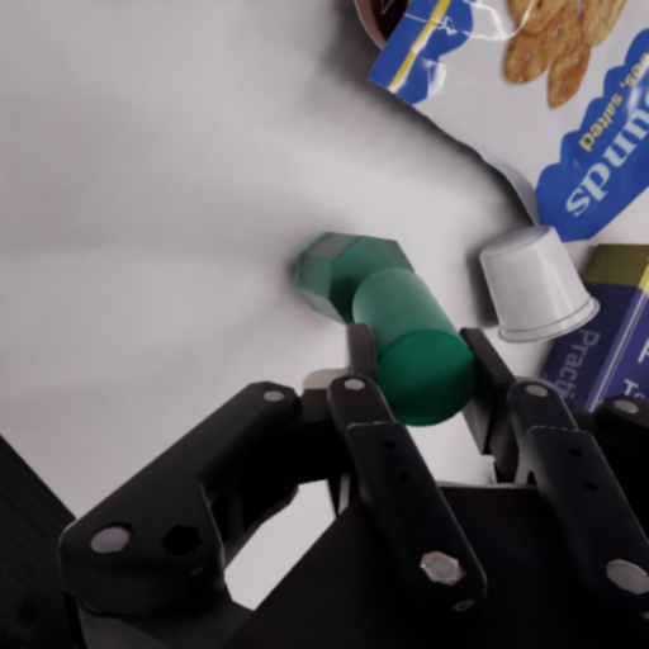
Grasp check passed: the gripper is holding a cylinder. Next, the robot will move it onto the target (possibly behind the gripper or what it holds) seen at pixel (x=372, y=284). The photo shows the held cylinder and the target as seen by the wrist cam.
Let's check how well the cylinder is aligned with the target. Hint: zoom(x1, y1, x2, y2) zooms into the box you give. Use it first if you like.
zoom(240, 130, 630, 520)
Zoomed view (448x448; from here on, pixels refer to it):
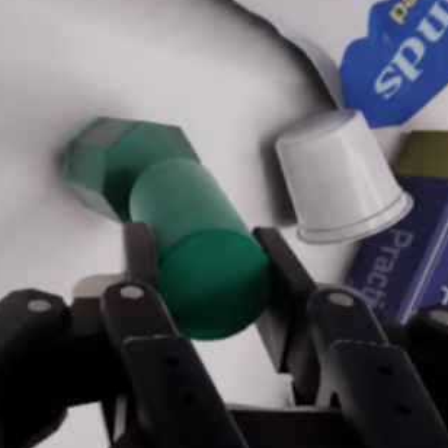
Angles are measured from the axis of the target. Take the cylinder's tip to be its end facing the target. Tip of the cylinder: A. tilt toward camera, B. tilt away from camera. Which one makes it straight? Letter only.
A
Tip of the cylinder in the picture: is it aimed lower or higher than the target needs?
higher
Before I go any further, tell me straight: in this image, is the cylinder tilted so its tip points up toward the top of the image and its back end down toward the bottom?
Yes
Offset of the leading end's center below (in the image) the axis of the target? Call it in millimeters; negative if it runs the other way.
5.7
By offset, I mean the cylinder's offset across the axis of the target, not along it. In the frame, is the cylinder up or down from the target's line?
It's down from the line in the frame.
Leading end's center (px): (174, 201)
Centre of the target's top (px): (153, 177)
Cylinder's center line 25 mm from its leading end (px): (186, 228)
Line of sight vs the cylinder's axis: 20°
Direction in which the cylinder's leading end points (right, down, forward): [-0.03, -0.34, 0.94]
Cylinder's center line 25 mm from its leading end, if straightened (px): (218, 215)
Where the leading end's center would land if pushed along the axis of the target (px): (148, 193)
